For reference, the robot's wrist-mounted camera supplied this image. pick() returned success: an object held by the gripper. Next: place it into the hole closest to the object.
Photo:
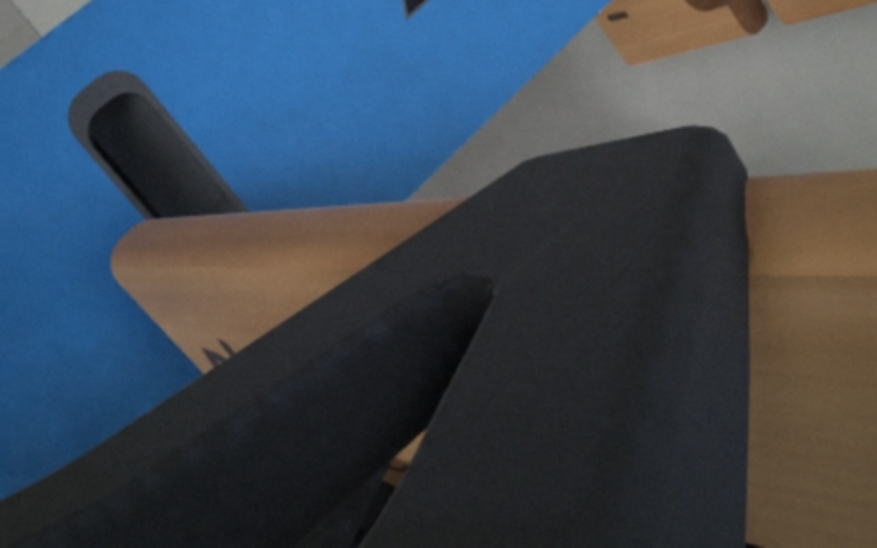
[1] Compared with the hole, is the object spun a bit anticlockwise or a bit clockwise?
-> anticlockwise
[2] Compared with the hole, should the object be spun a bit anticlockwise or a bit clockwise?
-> clockwise
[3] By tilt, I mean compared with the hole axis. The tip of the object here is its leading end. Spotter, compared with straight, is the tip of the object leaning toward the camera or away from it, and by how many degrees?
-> Toward the camera, 7°
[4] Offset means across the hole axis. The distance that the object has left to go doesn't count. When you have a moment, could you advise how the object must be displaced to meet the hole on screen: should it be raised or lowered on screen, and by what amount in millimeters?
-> Raised, 15.3 mm
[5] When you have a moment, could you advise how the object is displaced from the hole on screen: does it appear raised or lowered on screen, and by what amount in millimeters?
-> Lowered, 15.3 mm
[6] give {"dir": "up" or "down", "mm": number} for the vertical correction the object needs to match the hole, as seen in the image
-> {"dir": "up", "mm": 15.3}
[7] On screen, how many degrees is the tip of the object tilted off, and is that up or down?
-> 2°, down
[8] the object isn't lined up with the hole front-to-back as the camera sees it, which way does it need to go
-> back, away from the camera
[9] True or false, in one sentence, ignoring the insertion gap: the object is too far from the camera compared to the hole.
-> False, it is not too far from the camera.
